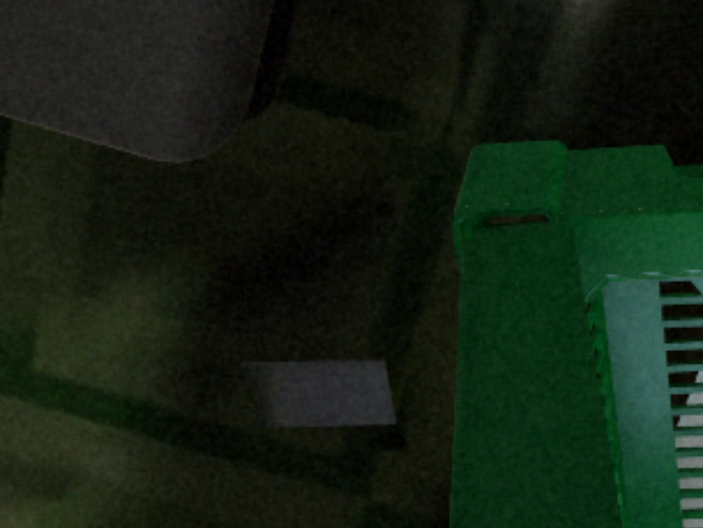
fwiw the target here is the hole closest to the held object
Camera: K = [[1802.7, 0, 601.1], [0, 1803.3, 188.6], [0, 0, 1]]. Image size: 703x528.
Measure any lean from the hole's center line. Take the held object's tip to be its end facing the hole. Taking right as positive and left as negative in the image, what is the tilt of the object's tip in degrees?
-4.0°
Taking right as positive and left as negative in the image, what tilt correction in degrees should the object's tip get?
4.0°
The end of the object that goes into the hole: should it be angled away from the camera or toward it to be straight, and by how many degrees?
Toward the camera, 15.5°
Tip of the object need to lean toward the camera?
Yes
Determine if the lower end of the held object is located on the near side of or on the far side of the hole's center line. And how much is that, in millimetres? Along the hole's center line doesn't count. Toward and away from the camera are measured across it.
near side, 1 mm
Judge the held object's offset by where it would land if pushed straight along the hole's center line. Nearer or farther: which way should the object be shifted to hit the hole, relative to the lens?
Farther
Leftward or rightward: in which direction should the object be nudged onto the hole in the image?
Leftward
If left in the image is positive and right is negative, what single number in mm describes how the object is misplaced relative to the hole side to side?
-2 mm
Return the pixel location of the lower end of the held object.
(520, 267)
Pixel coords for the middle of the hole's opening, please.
(509, 255)
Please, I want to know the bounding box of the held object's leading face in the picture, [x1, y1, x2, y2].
[472, 221, 567, 312]
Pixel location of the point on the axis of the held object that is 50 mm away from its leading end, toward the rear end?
(525, 366)
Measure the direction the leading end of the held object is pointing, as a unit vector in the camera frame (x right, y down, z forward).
[-0.06, -0.25, 0.97]
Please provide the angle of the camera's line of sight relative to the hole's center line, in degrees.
31.9 degrees
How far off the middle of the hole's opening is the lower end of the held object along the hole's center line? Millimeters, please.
5 mm
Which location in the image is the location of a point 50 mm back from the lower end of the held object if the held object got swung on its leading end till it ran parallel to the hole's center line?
(488, 440)
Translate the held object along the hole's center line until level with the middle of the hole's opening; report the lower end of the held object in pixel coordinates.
(522, 252)
